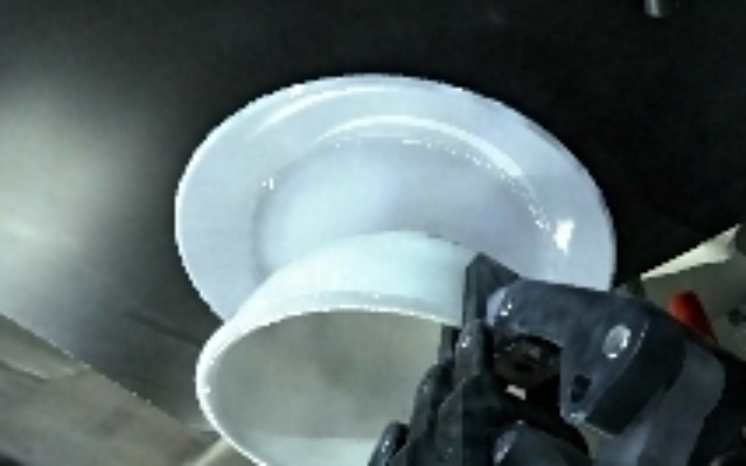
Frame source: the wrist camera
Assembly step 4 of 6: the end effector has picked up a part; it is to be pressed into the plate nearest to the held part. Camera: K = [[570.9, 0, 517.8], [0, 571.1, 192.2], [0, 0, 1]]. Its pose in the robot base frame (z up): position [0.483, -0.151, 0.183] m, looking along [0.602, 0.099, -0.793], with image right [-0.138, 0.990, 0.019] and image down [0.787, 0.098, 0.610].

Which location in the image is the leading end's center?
(415, 289)

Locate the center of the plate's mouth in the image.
(402, 273)

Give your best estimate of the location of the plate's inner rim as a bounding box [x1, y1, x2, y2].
[188, 95, 603, 388]

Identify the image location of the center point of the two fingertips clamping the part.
(488, 285)

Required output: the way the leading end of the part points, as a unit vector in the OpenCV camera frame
[0.02, -0.62, 0.79]

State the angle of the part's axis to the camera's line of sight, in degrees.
48.9°

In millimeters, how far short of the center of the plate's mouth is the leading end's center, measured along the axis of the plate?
5.9 mm

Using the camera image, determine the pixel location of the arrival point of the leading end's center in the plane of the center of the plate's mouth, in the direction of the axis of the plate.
(417, 280)

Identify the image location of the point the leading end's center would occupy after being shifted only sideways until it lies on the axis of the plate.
(401, 283)

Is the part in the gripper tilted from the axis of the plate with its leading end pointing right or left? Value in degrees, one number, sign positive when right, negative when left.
2.0

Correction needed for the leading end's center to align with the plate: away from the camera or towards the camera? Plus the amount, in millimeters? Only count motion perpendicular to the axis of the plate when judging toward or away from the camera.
Can't tell exactly from this view: probably between 7.0 mm towards and 3.0 mm away. A closer look or another angle would help.

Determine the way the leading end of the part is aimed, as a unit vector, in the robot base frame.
[-0.02, 0.04, -1.00]

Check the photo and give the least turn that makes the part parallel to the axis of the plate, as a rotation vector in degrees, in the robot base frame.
[-2, -1, 0]

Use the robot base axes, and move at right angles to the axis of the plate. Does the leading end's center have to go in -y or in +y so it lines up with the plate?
-y

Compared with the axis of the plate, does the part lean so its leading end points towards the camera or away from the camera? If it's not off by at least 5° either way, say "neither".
neither

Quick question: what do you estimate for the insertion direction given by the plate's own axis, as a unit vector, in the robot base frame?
[0.00, 0.00, -1.00]
